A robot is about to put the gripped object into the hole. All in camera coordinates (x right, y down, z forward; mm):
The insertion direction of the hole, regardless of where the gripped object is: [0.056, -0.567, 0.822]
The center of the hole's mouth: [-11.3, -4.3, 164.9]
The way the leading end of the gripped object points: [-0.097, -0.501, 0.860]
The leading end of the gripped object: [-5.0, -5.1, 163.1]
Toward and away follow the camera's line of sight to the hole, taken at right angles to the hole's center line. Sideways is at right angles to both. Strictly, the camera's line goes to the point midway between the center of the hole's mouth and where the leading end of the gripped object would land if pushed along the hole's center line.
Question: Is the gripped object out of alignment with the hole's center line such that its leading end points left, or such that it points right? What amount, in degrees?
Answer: Left, 8 degrees

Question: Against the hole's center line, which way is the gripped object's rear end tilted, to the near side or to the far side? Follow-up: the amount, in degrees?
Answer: Near side, 6 degrees

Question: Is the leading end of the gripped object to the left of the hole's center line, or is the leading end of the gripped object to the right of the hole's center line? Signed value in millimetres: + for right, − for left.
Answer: 5.9

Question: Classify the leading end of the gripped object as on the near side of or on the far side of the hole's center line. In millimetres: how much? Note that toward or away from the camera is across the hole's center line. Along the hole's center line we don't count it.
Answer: Near side, 2.8 mm
